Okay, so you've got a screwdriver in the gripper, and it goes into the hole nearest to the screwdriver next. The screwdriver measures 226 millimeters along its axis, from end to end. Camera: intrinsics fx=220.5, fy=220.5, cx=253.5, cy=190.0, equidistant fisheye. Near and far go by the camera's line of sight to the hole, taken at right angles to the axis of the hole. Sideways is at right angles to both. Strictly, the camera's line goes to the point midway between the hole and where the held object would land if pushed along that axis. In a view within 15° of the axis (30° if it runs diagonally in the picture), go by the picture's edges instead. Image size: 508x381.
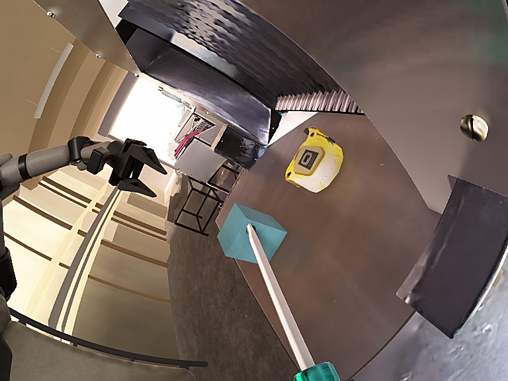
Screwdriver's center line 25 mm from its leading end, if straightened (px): [258, 240]
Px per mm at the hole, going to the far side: 0.8
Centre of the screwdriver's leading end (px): [248, 225]
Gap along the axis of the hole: 5 mm
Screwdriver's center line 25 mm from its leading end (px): [254, 242]
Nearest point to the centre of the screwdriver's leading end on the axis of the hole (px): [252, 232]
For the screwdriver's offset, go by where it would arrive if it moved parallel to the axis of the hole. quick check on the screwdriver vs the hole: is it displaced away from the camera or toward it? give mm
toward the camera, 10 mm
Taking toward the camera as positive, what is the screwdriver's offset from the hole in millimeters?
10 mm
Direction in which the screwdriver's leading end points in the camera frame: [-0.23, -0.43, 0.88]
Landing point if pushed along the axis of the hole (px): [246, 222]
